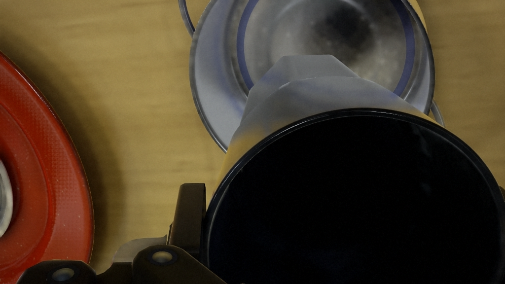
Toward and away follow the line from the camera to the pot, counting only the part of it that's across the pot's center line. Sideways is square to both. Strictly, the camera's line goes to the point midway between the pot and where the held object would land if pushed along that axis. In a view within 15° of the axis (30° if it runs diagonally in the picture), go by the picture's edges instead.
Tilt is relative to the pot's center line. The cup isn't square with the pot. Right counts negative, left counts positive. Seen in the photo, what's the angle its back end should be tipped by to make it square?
11°
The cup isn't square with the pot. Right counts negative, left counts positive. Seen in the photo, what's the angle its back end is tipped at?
-11°
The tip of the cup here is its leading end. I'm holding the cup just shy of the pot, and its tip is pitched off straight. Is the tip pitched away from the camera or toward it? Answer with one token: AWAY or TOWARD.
AWAY
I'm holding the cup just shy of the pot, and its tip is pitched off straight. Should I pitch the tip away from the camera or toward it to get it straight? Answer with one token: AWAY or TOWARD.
TOWARD
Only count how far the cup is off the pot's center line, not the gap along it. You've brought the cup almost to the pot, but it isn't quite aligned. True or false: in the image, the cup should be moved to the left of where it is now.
True
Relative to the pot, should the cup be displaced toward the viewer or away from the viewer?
Toward the viewer
